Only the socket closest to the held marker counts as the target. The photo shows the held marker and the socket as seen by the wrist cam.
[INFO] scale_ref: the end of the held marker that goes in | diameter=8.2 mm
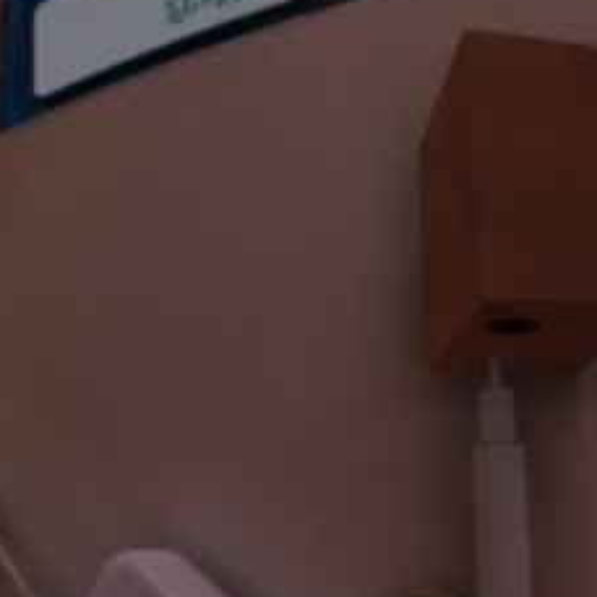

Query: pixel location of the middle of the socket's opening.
(512, 326)
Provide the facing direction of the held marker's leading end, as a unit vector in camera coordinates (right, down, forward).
[-0.03, -0.98, 0.22]
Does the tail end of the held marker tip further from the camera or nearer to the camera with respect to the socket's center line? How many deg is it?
3.4 deg nearer
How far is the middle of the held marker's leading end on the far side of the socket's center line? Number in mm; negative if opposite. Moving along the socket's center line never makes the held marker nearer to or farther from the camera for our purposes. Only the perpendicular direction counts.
-4
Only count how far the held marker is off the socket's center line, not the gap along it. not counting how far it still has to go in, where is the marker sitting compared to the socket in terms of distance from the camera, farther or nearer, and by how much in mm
nearer, 4 mm
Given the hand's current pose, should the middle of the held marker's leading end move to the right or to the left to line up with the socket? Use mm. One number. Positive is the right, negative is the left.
3
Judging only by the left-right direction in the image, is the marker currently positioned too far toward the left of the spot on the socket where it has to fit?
Yes
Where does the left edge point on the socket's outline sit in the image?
(484, 328)
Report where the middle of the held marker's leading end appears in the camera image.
(494, 355)
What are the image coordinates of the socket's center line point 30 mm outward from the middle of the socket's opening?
(522, 497)
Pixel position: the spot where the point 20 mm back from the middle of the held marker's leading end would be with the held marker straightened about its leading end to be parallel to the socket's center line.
(501, 473)
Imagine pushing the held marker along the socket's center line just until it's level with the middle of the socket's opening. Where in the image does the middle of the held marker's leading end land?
(492, 321)
